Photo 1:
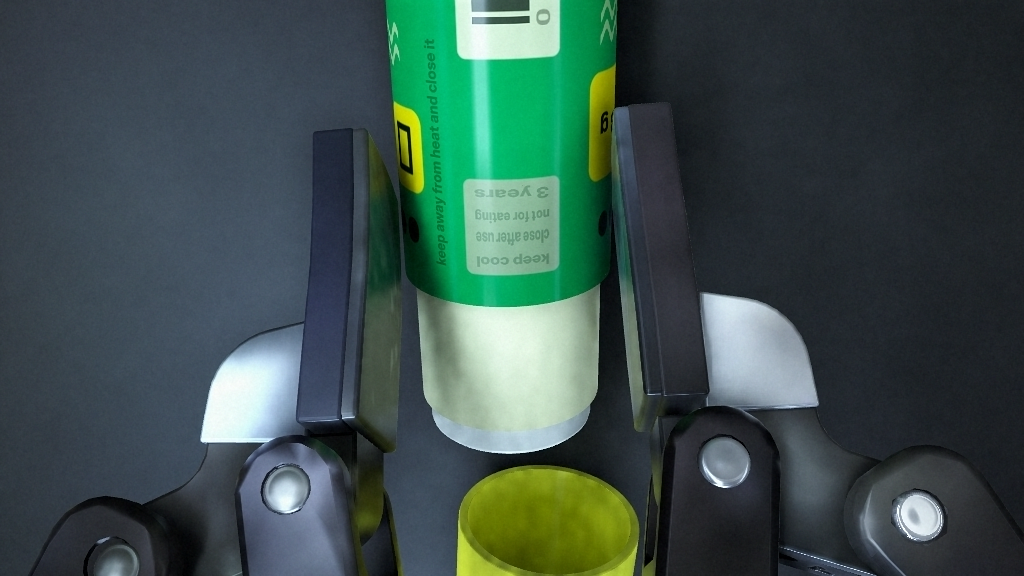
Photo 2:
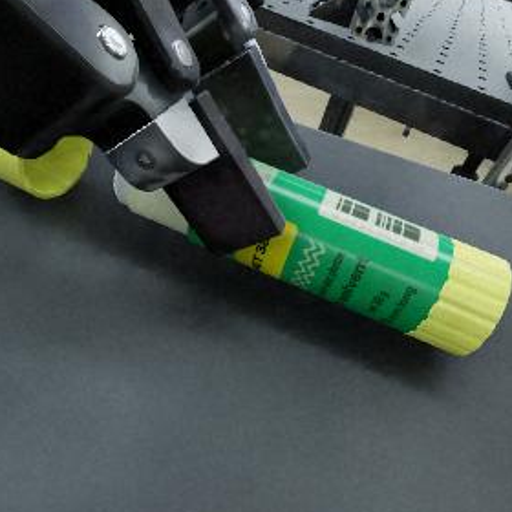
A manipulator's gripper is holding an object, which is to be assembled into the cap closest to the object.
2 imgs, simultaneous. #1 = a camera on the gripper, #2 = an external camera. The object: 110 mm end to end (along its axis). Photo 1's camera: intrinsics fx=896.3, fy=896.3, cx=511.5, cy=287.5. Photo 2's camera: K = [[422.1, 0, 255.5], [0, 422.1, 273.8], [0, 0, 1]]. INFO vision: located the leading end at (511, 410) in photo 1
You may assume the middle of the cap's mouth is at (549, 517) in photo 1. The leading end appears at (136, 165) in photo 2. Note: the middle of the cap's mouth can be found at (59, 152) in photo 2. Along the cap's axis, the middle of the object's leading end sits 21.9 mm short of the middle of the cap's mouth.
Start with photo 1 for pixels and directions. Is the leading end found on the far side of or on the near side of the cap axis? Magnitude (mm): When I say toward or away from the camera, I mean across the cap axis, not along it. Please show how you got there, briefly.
Photo 1: leading end at (511, 410), cap at (549, 517)
Photo 2: leading end at (136, 165), cap at (59, 152)
Let g be the gap along the axis, d the offset away from photo 1's camera, and s the offset to the right in photo 1
s ≈ -7.6 mm
In photo 1 it looks 15.6 mm out along the axis: 0.79 g + 0.62 d + 0.02 s = 15.6
In photo 2 it looks -6.7 mm across the axis (down is positive): 0.79 d + 0.61 s = -6.7
Solving: g = 22.0 mm, d = -2.6 mm
Final answer: near side, 2.6 mm

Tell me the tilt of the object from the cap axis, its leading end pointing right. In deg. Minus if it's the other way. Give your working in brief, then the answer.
Leading end at (511, 410)
50 mm back along its center line: (503, 92)
If it were straight, that would be at (533, 93)
The difference has a component of 29.2 px left
At about 7.4 px/mm, that's 29.2 / 7.4 = 3.9 mm
Its tail end leans asin(3.9 / 50) = 4° that way, so its leading end points right
Final answer: 4

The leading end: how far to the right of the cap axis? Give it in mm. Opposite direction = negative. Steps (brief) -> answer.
Leading end at (511, 410), cap at (549, 517)
Gap along the axis ≈ 21.9 mm
Pushed straight in, it lands at (503, 522)
Its miss has a component of 45.0 px left
Scale that way ≈ 5.93 px/mm
Offset = 45.0 / 5.93 = 7.6 mm
Final answer: -7.6

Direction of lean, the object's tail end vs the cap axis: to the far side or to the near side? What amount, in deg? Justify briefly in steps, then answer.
Leading end at (511, 410)
50 mm back along its center line: (503, 92)
If it were straight, that would be at (533, 93)
The difference has a component of 0.5 px to the near side
At about 1.57 px/mm, that's 0.5 / 1.57 = 0.3 mm
Its tail end leans asin(0.3 / 50) = 0° that way
Final answer: 0°
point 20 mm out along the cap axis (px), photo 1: (558, 416)
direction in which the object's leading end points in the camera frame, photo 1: [0.02, 0.91, 0.41]
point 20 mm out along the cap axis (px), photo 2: (114, 179)
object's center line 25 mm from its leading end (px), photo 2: (209, 196)
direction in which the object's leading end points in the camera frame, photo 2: [-0.92, -0.39, 0.08]
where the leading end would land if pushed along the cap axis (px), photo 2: (77, 137)
